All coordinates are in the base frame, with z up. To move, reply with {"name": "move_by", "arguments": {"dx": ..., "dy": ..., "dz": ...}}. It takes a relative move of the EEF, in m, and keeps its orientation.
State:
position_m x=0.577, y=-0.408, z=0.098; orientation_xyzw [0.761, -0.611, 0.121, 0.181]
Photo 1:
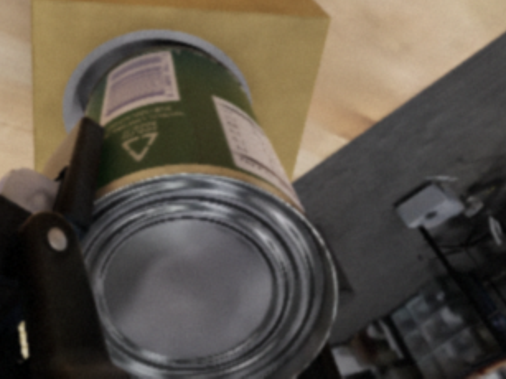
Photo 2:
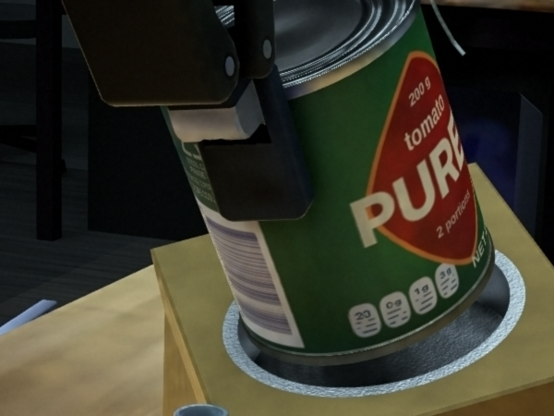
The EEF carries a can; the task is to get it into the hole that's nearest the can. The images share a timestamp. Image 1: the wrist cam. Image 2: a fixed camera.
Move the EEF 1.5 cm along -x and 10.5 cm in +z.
{"name": "move_by", "arguments": {"dx": -0.015, "dy": 0.000, "dz": 0.105}}
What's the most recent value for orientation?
[0.761, -0.611, 0.121, 0.181]
